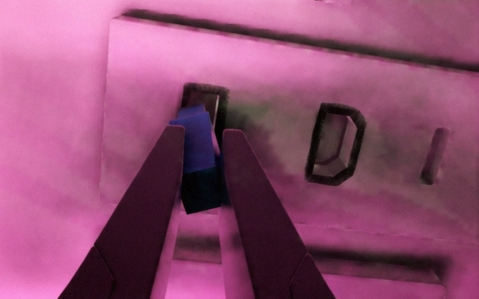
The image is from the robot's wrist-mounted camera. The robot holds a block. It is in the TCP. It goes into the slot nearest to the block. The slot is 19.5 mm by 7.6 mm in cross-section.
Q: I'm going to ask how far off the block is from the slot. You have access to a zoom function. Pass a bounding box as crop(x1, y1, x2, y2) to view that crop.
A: crop(120, 70, 290, 240)
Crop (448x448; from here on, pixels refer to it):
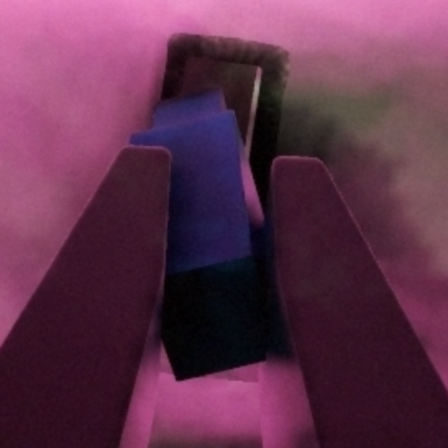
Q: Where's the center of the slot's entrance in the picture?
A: (211, 155)
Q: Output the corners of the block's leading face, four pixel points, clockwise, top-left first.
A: (155, 101), (220, 85), (267, 250), (206, 265)
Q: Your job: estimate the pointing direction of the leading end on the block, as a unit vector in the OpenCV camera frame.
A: [-0.08, -0.44, 0.89]
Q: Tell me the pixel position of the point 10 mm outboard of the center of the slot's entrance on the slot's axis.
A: (211, 189)
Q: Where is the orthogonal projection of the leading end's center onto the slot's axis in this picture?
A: (211, 161)
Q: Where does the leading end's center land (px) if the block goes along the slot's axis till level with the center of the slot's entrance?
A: (213, 173)
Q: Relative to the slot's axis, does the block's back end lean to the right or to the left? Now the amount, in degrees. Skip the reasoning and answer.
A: 0°
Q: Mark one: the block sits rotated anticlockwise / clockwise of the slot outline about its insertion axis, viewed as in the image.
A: anticlockwise
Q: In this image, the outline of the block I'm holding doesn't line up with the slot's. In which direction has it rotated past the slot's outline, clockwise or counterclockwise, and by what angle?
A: Counterclockwise, 23°.
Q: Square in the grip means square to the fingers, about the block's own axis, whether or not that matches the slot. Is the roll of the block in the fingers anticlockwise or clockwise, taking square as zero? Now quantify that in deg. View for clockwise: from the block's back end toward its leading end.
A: 19° anticlockwise
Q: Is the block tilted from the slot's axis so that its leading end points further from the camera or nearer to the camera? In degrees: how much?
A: 6° nearer
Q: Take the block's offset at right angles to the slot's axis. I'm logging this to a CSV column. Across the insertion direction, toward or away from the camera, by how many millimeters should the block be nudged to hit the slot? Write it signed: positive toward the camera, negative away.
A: 1.8
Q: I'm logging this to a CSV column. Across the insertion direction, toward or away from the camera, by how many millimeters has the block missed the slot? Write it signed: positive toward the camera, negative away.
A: -1.8
